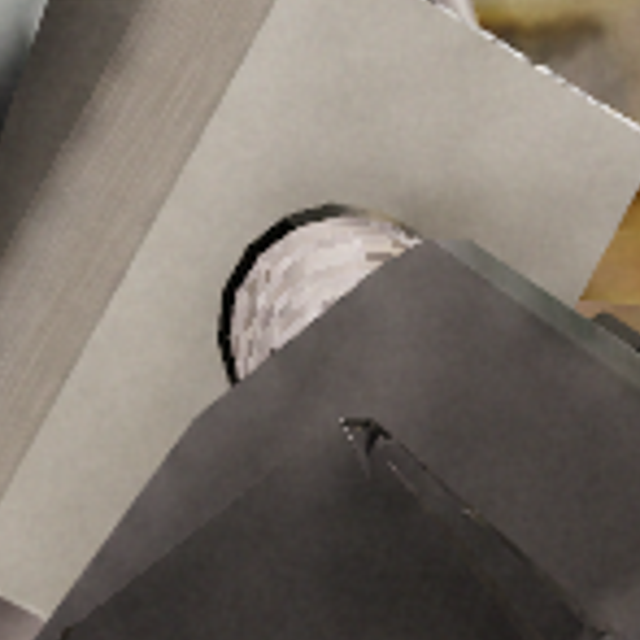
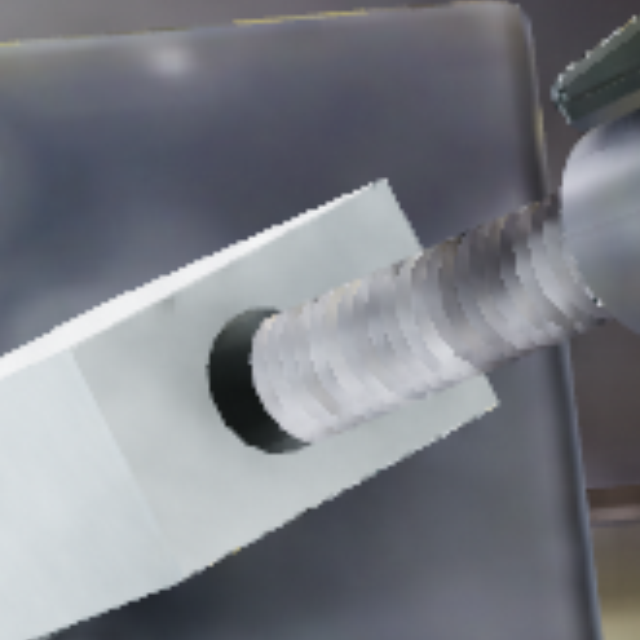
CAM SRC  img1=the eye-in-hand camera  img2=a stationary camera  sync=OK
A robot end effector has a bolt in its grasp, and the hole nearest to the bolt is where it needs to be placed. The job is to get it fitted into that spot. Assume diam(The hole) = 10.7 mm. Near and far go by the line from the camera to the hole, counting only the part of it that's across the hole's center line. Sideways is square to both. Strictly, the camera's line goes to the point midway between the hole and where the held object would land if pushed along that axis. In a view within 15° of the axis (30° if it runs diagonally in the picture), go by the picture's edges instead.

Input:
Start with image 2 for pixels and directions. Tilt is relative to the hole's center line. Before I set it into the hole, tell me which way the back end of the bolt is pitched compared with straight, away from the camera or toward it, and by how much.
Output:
Away from the camera by 14°
